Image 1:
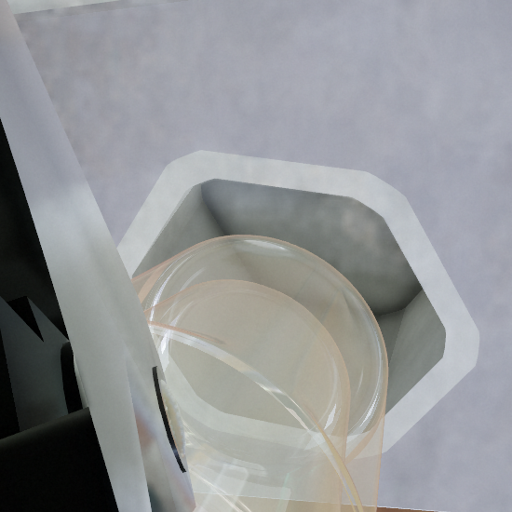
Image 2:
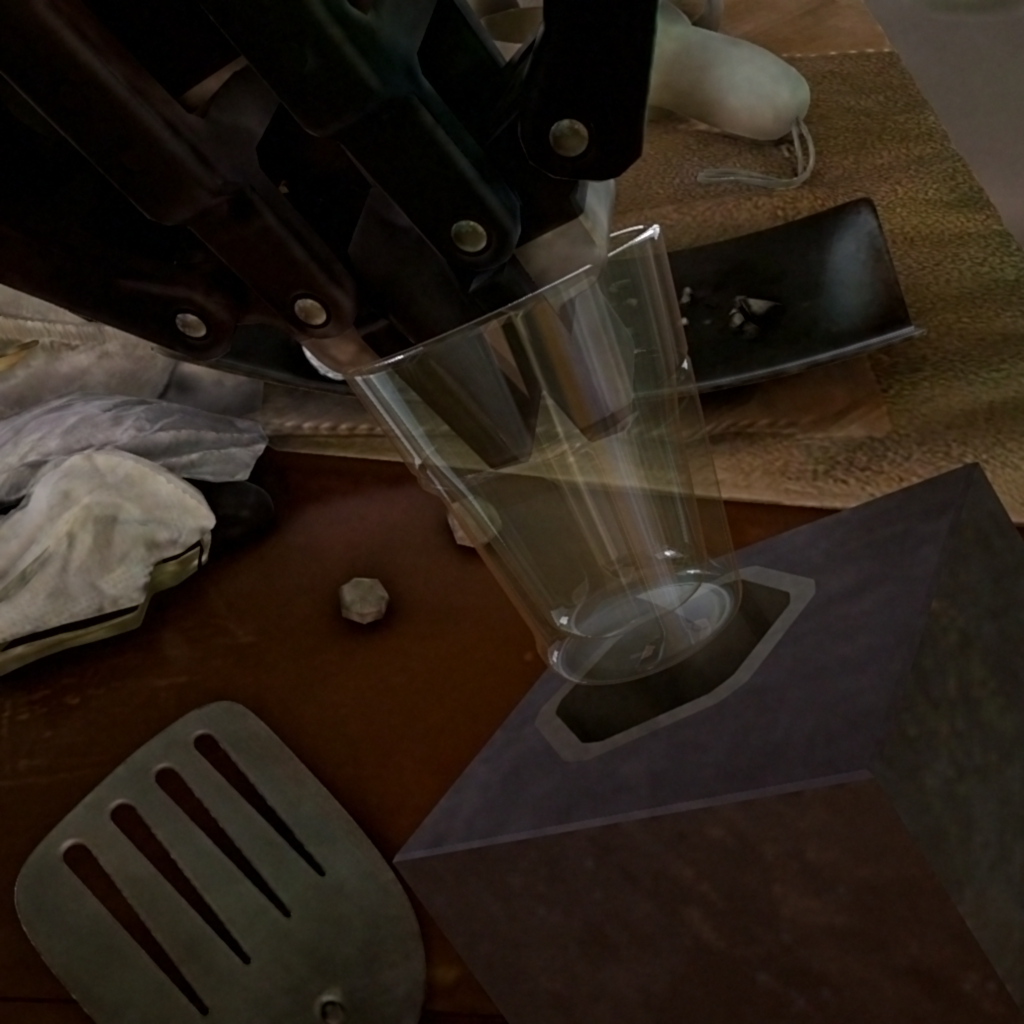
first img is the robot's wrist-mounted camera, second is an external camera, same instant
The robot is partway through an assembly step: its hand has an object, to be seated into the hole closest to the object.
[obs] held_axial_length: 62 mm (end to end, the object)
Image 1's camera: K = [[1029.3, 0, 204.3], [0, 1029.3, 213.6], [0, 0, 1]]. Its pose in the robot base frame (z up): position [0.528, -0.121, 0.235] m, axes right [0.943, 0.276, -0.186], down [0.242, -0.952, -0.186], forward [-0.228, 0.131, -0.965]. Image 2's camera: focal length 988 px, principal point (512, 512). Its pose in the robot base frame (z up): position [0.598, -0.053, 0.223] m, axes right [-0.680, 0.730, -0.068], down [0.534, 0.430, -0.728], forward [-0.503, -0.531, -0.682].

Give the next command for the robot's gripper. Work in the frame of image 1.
Swing the object's back end 4.9° to the right and 9.7° further from the camera, pivoting on its leading end. Shift the object 0.3 cm nearer to the camera. Then push it straight in.
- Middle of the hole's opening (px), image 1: (281, 315)
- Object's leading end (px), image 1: (262, 350)
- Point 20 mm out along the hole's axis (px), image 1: (240, 407)
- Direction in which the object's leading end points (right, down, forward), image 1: [0.35, -0.34, 0.88]
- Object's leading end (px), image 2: (645, 628)
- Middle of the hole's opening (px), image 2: (667, 655)
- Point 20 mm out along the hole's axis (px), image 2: (605, 559)
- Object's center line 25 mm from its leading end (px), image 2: (589, 502)
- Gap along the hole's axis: 0.5 cm
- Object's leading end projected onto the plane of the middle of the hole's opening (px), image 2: (661, 652)
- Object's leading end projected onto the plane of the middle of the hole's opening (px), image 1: (272, 328)

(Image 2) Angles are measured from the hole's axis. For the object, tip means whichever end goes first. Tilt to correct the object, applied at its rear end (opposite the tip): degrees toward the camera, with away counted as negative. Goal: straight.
-7.3°

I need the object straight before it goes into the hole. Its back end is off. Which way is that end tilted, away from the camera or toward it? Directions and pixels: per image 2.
Toward the camera.
